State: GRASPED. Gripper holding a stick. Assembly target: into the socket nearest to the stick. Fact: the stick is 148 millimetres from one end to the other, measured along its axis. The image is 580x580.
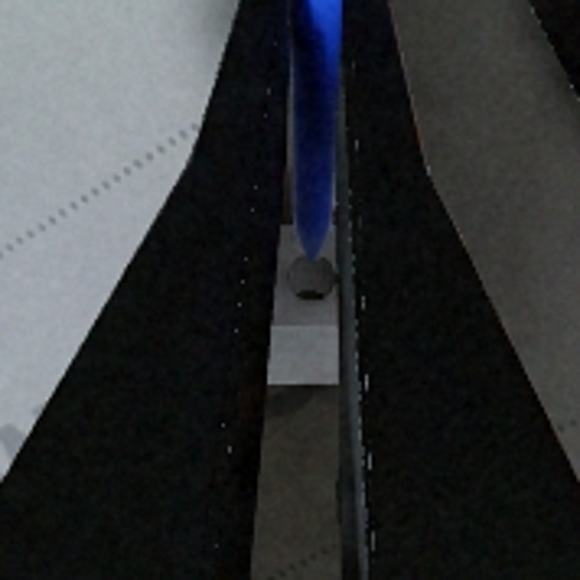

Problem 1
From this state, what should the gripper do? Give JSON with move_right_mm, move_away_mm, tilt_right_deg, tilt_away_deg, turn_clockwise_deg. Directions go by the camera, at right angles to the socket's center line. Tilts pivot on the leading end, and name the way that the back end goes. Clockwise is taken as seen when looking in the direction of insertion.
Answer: {"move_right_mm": 0.1, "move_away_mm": -0.2, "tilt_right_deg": 0, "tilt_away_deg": 0, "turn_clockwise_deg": 0}
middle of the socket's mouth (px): [311, 277]
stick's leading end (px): [311, 256]
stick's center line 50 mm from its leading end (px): [316, 89]
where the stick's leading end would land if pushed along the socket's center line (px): [310, 275]
